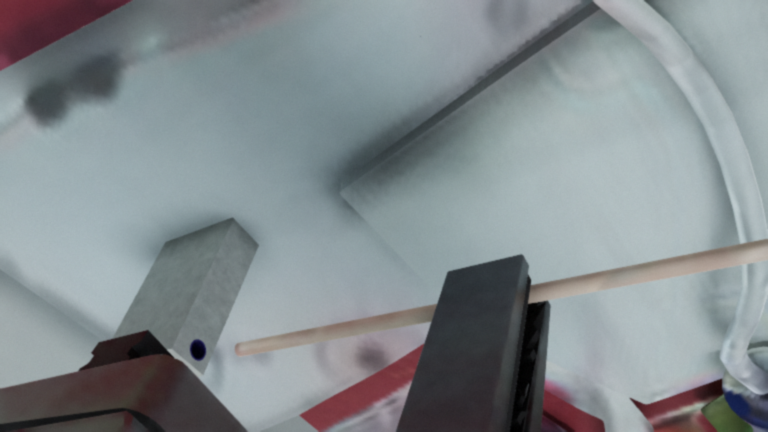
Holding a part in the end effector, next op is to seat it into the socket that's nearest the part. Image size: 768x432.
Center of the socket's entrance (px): (198, 350)
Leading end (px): (238, 349)
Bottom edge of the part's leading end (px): (239, 356)
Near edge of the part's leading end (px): (233, 351)
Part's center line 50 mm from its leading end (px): (377, 323)
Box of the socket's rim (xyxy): [191, 341, 204, 358]
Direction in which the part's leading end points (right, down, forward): [-0.83, 0.23, 0.50]
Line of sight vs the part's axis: 47°
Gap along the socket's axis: 16.3 mm
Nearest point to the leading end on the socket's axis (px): (236, 341)
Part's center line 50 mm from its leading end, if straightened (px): (377, 320)
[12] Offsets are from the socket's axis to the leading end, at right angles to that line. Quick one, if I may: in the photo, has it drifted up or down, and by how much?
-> Down, 2.5 mm
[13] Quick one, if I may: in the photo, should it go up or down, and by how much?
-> Up, 2.5 mm
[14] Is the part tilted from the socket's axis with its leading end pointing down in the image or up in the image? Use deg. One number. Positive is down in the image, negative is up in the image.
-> -1
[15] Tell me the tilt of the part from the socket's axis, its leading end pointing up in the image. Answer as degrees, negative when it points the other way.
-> 1
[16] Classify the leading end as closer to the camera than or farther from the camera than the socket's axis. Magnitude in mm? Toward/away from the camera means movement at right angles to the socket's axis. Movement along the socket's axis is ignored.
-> Farther, 0.1 mm
